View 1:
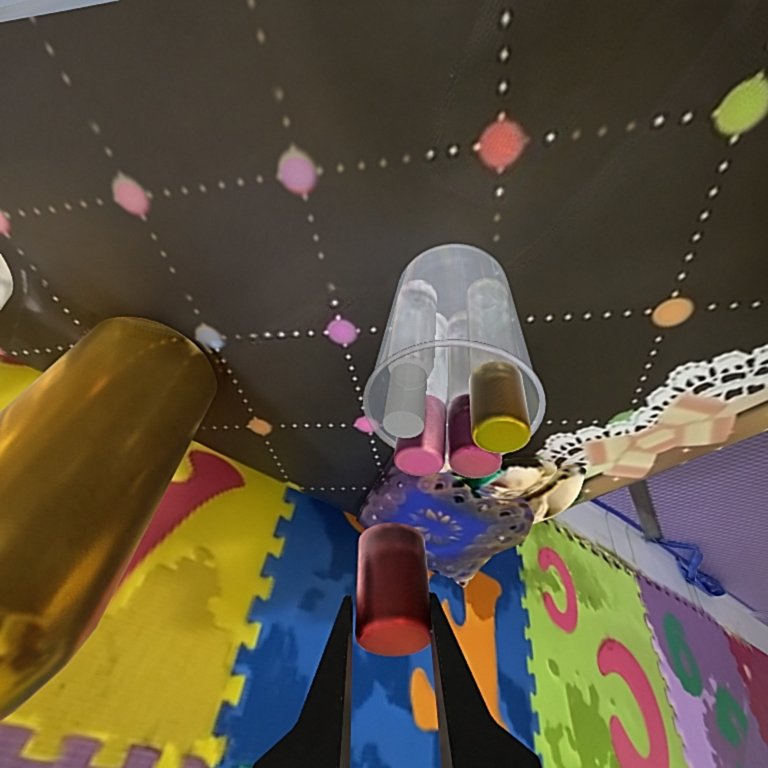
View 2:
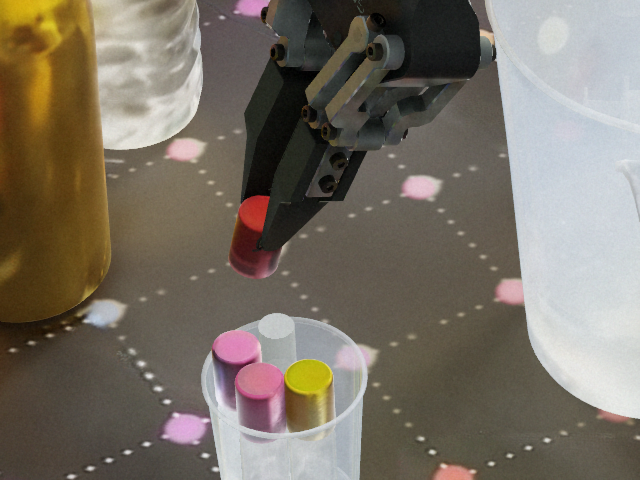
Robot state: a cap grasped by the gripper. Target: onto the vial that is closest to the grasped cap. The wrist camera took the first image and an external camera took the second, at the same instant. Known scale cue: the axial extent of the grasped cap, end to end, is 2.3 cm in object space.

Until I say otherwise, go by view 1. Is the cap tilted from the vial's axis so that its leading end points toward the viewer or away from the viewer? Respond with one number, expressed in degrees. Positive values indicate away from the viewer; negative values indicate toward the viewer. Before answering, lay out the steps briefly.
If it were straight, the cap would be seen about 66° from end-on
It's seen about 56° from end-on
Its rear end leans 66 - 56 = 10° toward the viewer, so its leading end points away from the viewer
Answer: 10
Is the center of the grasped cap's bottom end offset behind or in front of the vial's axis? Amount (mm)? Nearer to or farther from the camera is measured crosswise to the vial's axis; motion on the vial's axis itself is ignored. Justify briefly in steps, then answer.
View 1: leading end at (391, 542), vial at (403, 425)
View 2: leading end at (253, 260), vial at (276, 325)
Let g be the gap along the axis, d the offset away from view 1's camera, and s the offset to the right in view 1
s ≈ 0.3 mm
In view 1 it looks 30.1 mm out along the axis: 0.77 g + 0.64 d = 30.1
In view 2 it looks -6.3 mm across the axis (right is positive): -0.97 d + 0.25 s = -6.3
Solving: g = 33.6 mm, d = 6.6 mm
Answer: Behind, 6.6 mm
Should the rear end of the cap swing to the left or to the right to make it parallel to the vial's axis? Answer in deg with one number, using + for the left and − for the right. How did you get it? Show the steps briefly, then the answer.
Leading end at (391, 542)
20 mm back along its center line: (394, 624)
If it were straight, that would be at (382, 629)
The difference has a component of 11.3 px to the right
At about 4.57 px/mm, that's 11.3 / 4.57 = 2.5 mm
Its rear end leans asin(2.5 / 20) = 7° that way, so its leading end points to the left
Answer: 7
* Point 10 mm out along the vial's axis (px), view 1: (400, 452)
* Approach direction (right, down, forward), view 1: [0.12, -0.70, 0.70]
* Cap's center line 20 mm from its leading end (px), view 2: (262, 219)
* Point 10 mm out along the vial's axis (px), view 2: (275, 305)
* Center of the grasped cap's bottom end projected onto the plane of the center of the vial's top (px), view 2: (258, 331)
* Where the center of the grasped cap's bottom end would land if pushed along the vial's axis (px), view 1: (402, 438)
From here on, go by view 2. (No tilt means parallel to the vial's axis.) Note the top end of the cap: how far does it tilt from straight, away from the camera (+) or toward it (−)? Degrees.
-5°
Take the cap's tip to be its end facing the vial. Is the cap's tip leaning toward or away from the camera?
It's leaning away from the camera.
